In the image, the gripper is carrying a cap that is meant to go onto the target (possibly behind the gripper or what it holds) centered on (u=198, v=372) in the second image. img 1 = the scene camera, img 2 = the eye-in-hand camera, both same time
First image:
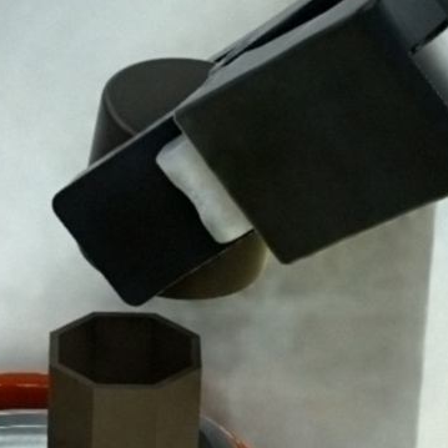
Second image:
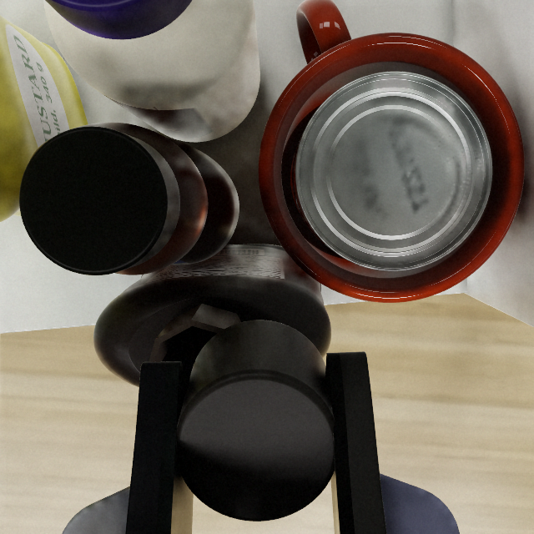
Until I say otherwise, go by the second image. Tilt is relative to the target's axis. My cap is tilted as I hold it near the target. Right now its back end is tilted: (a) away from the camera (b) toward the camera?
a
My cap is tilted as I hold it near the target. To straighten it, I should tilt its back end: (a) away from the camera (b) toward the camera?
b
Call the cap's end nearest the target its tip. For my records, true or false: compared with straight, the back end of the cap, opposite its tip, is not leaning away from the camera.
False
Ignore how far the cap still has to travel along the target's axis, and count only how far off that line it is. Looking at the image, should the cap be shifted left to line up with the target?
Yes
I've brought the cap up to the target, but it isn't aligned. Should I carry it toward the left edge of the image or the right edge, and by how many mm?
The left edge, 14 mm
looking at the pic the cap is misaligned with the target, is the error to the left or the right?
to the right
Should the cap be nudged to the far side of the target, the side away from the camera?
Yes
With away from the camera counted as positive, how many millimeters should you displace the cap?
3 mm
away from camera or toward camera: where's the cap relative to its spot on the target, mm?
toward camera, 3 mm
